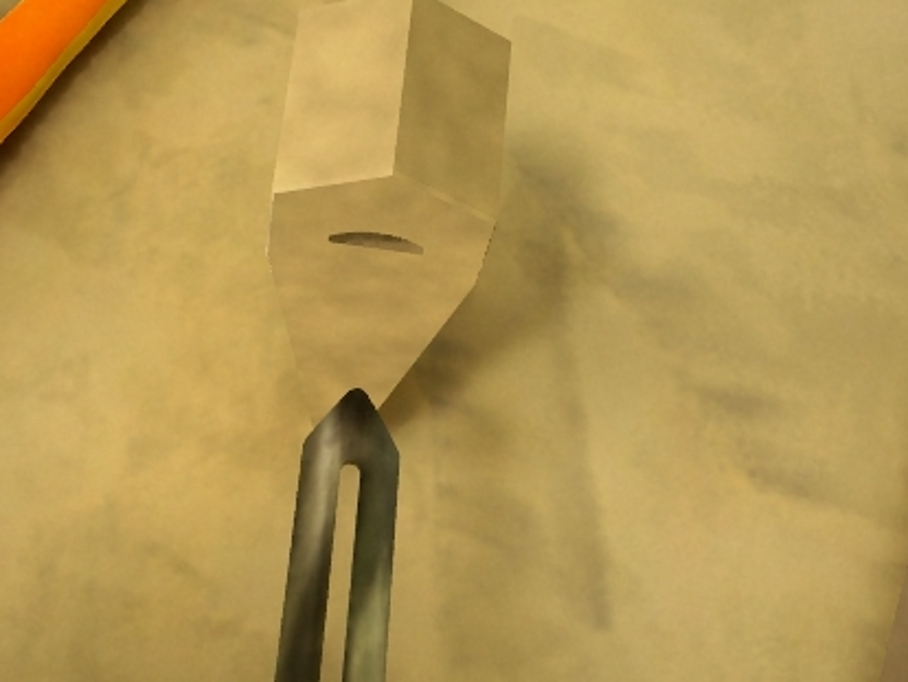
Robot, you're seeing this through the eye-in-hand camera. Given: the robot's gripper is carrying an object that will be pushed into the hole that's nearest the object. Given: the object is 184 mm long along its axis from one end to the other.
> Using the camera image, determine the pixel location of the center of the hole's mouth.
(377, 241)
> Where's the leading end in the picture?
(358, 390)
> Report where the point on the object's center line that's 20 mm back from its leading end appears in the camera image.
(338, 559)
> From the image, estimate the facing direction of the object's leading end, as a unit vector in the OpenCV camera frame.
[0.08, -0.75, 0.65]
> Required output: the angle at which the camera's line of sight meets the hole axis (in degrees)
60°
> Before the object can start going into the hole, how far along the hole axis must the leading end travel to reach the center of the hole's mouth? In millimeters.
17.5 mm
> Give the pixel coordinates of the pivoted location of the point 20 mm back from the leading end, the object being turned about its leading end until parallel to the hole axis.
(336, 578)
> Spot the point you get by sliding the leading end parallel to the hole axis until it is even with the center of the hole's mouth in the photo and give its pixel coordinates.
(375, 242)
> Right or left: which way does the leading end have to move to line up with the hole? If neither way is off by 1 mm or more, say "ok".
ok
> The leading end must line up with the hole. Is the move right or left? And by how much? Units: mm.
right, 0.2 mm
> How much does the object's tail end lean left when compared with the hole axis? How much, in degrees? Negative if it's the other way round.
0
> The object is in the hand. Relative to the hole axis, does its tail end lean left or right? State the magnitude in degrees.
0°
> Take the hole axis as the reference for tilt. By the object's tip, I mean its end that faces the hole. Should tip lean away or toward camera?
toward
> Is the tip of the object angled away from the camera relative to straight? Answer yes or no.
yes
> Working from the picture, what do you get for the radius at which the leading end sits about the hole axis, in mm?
0.4 mm
